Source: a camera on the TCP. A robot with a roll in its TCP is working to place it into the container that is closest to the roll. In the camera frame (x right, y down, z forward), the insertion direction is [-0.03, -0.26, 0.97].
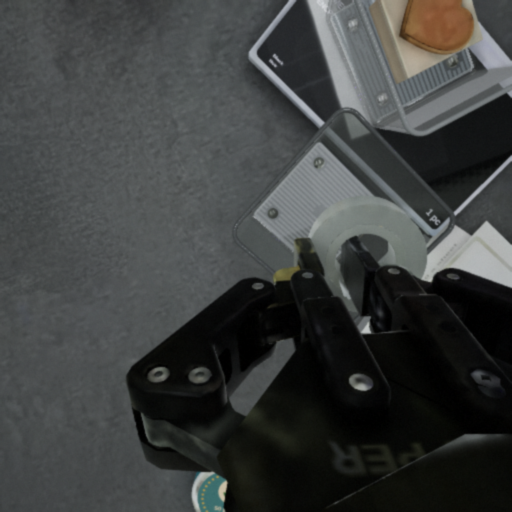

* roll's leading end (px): (360, 247)
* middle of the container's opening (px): (344, 228)
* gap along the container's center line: 29.9 mm
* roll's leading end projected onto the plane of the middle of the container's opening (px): (344, 235)
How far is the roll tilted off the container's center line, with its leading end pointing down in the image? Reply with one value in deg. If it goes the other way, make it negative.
-6
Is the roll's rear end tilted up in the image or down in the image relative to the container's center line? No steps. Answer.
down
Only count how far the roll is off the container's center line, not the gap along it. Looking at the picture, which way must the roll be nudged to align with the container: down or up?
Up
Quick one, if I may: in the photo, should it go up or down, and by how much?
Up, 4.7 mm
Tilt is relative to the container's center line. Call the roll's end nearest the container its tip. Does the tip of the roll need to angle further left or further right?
Further left
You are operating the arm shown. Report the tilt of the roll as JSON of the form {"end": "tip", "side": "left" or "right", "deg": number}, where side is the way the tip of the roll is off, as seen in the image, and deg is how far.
{"end": "tip", "side": "right", "deg": 11}
